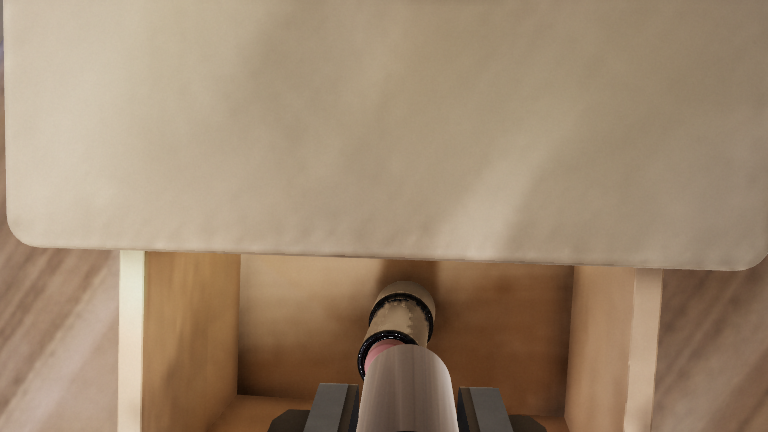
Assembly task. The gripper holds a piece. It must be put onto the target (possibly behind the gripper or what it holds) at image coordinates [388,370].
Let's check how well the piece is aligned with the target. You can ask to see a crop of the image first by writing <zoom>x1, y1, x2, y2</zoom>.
<zoom>290, 262, 460, 432</zoom>
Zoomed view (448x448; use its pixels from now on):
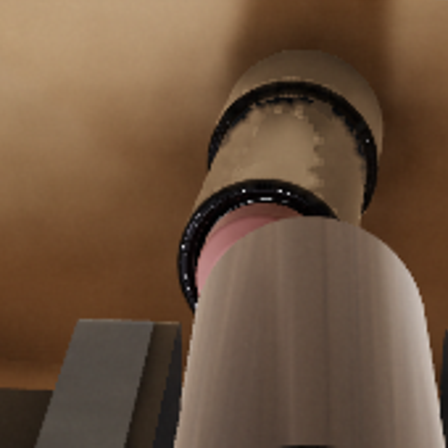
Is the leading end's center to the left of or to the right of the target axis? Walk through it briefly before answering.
Leading end at (309, 329), target at (258, 287)
Gap along the axis ≈ 15.2 mm
Pushed straight on, it lands at (320, 280)
Its miss has a component of 58.2 px right
Scale that way ≈ 11.5 px/mm
Offset = 58.2 / 11.5 = 5.1 mm
=> right
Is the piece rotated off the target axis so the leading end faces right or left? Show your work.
Leading end at (309, 329)
20 mm back along its center line: (309, 406)
If it were straight, that would be at (293, 407)
The difference has a component of 15.9 px right
At about 13.95 px/mm, that's 15.9 / 13.95 = 1.1 mm
Its back end leans asin(1.1 / 20) = 3° that way, so its leading end points left
=> left
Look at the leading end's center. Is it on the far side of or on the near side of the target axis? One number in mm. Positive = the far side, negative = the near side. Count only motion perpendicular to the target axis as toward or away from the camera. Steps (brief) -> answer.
Leading end at (309, 329), target at (258, 287)
Gap along the axis ≈ 15.2 mm
Pushed straight on, it lands at (320, 280)
Its miss has a component of 22.6 px to the near side
Scale that way ≈ 11.21 px/mm
Offset = 22.6 / 11.21 = 2.0 mm
=> -2.0
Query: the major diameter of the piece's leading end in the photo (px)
231 px
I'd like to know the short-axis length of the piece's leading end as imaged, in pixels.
224 px
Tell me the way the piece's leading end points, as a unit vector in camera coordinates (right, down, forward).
[0.03, -0.08, 1.00]
